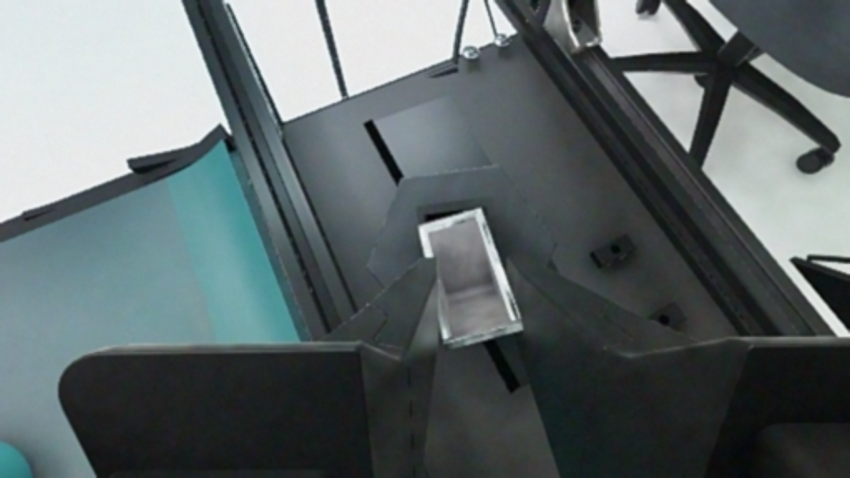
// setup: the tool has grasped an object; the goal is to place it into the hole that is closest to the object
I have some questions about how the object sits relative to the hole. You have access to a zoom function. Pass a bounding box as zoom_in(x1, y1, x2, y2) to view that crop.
zoom_in(350, 160, 560, 370)
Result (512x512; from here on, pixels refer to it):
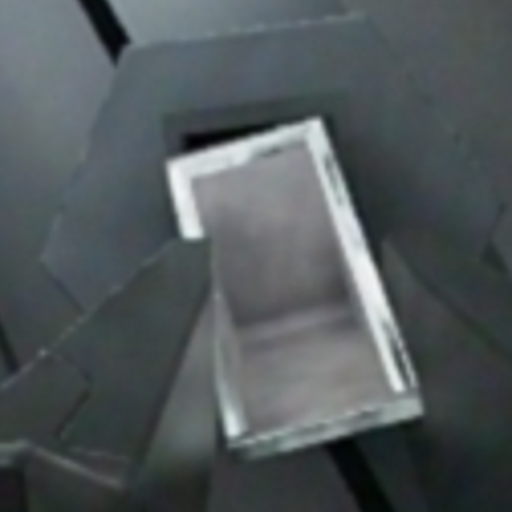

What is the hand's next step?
Turn the object 8.7° clockwise, as seen from its back end. Then push it straight in.

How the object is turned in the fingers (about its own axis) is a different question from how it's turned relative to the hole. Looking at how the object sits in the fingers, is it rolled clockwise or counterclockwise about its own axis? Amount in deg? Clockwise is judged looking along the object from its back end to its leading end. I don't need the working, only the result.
Counterclockwise, 15.3°
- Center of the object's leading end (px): (272, 243)
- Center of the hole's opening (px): (270, 233)
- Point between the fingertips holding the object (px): (283, 281)
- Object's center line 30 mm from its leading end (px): (291, 309)
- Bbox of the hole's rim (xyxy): [179, 114, 358, 346]
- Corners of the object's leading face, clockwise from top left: (167, 158), (316, 116), (374, 326), (229, 365)
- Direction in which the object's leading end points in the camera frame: [0.03, -0.15, 0.99]

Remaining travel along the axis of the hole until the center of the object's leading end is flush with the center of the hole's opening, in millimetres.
Hard to tell from nearly end-on: about 0 to 8 mm. A look from the side would help.
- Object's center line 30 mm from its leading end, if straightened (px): (288, 311)
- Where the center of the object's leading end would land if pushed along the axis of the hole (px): (270, 234)
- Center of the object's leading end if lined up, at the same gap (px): (272, 241)
